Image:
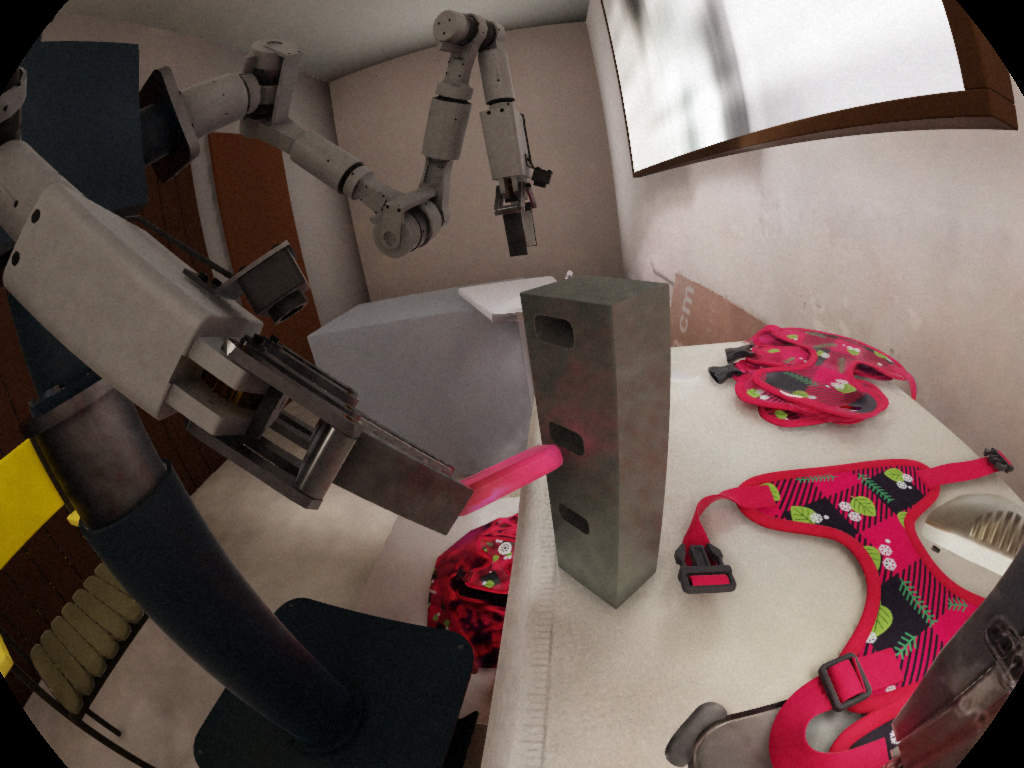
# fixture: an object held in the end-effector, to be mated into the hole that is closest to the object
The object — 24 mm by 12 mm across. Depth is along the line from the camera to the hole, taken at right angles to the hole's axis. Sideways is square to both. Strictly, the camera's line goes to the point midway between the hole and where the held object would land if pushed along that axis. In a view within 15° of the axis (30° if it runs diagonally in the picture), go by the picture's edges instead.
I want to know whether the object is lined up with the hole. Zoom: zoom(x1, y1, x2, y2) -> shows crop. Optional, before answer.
zoom(450, 350, 640, 540)
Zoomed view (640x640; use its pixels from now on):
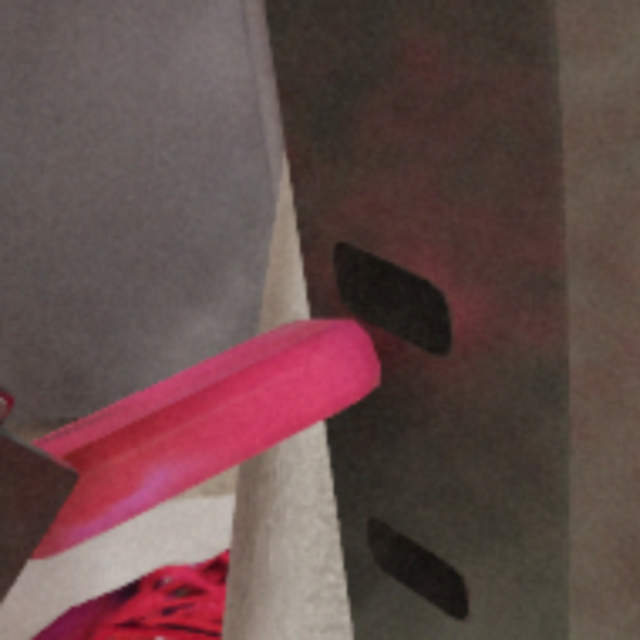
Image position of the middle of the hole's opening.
(390, 298)
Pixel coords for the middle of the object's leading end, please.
(348, 346)
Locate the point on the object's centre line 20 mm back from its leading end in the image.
(240, 400)
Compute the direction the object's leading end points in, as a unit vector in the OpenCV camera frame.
[0.84, -0.33, 0.43]
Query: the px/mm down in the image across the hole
6.7
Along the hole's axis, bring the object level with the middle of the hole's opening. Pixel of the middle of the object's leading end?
(371, 331)
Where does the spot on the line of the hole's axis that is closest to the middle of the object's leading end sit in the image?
(366, 312)
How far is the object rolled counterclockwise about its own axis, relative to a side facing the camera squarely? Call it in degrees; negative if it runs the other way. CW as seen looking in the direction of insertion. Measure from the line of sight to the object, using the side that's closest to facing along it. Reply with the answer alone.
-14
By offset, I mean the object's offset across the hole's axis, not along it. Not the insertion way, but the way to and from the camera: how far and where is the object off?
9 mm too far from the camera
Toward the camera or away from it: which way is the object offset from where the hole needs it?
Away
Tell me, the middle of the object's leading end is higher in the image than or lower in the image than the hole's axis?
Lower
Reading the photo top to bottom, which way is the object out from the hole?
Toward the bottom
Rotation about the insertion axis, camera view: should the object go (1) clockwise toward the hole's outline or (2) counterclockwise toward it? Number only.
1
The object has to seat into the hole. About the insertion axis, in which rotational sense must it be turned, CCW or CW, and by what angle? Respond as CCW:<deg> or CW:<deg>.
CW:25
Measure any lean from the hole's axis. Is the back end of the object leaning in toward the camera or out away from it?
away
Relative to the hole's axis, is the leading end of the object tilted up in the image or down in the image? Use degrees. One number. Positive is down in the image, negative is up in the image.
4
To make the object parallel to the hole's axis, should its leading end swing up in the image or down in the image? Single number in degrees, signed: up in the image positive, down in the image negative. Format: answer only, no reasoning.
4
